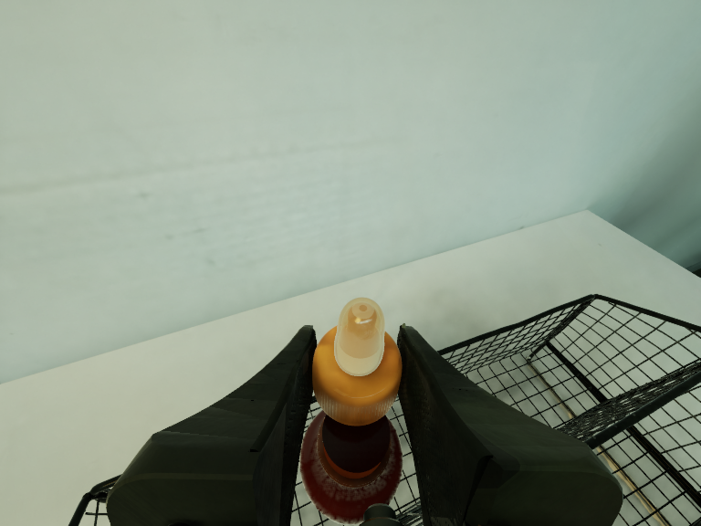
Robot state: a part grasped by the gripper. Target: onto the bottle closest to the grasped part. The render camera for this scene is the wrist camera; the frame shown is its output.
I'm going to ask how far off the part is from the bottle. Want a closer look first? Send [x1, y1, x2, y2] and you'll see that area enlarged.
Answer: [210, 236, 500, 526]
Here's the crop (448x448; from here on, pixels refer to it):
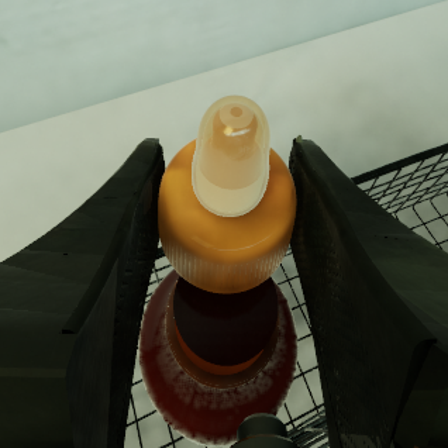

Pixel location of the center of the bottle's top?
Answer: [225, 300]

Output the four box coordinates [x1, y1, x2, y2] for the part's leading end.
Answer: [159, 161, 290, 294]

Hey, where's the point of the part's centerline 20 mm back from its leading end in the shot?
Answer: [227, 183]

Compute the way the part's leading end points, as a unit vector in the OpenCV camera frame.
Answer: [-0.02, 0.70, 0.71]

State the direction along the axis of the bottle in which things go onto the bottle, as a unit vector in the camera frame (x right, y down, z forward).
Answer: [-0.02, 0.69, 0.72]

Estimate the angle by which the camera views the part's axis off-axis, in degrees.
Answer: 22°

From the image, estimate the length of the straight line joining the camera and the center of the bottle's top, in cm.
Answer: 11.7 cm

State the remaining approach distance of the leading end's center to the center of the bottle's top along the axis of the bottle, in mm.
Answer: Unclear when looking along the axis: about 0 to 10 mm. A look from the side would help.

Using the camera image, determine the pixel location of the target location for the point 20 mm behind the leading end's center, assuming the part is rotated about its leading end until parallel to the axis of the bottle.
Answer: [227, 184]

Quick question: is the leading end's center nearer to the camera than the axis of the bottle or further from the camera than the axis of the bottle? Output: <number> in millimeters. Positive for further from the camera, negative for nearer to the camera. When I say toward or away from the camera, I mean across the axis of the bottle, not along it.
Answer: 16

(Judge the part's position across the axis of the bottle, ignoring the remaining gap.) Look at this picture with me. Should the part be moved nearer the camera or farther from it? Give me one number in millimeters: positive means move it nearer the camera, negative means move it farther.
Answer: +16 mm

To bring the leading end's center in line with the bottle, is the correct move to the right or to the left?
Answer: right

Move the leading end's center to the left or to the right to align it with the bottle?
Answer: right

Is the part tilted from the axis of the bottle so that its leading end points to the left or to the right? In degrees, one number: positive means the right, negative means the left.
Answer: 0
